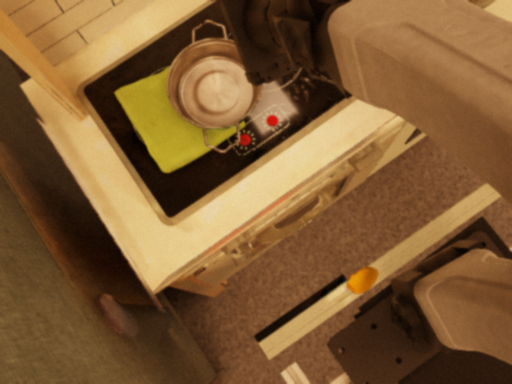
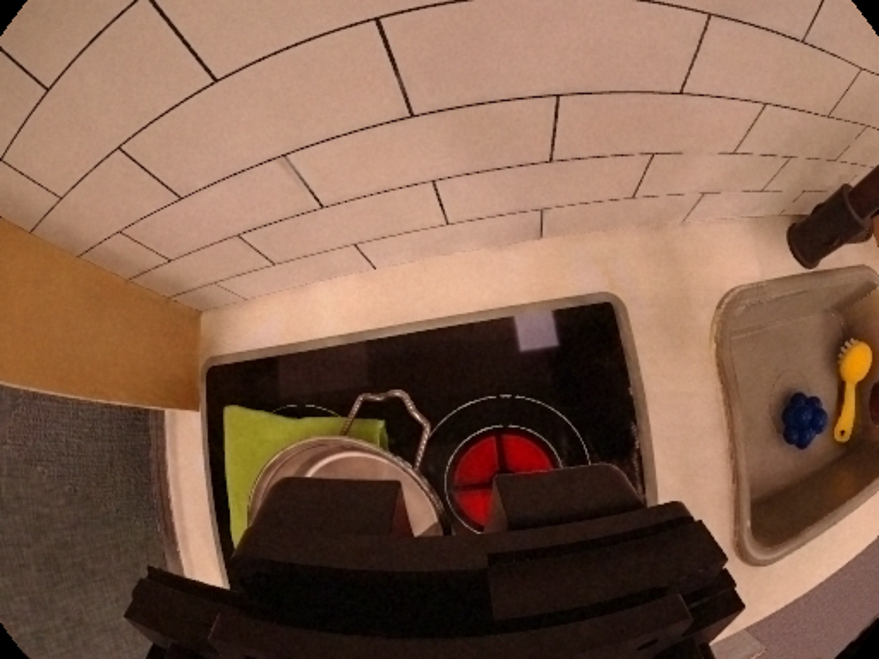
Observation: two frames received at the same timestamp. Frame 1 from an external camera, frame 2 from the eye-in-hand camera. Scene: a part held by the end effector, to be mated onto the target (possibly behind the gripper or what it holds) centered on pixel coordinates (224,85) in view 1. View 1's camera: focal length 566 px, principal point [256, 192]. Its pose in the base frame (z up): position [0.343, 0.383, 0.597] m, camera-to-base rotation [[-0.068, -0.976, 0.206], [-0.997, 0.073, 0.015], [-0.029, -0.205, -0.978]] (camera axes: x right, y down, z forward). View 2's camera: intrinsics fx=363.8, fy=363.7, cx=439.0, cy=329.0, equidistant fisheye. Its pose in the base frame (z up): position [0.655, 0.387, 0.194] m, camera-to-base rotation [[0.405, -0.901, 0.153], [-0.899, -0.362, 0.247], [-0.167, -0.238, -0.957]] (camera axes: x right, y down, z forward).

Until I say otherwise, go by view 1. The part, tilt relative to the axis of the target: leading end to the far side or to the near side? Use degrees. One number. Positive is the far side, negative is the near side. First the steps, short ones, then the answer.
If it were straight, the part would be seen about 22° from end-on
It's seen about 22° from end-on
Its rear end leans 22 - 22 = 0°
Answer: 0
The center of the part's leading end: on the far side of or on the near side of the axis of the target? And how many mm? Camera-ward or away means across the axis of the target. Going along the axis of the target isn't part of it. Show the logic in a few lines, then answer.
View 1: leading end at [217, 92], target at [224, 85]
View 2: leading end at [362, 528], target at [395, 503]
Let g be the gap along the axis, d the offset away from view 1's camera, and s the offset to the right in view 1
s ≈ -8.7 mm
In view 1 it looks -5.6 mm out along the axis: 0.39 g + 0.92 d + 0.02 s = -5.6
In view 2 it looks 21.2 mm out along the axis: 0.36 g - 0.76 d - 0.53 s = 21.2
Solving: g = 17.7 mm, d = -13.4 mm
Answer: 13.4 mm to the near side
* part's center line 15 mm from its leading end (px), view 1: [216, 87]
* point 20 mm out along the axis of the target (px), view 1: [222, 78]
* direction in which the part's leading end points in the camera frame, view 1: [0.03, 0.19, 0.98]
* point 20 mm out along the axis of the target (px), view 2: [383, 512]
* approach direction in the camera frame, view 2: [0.17, 0.24, 0.96]
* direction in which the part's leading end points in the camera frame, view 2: [0.17, 0.23, 0.96]
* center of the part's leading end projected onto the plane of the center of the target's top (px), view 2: [374, 519]
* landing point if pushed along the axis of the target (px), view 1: [218, 98]
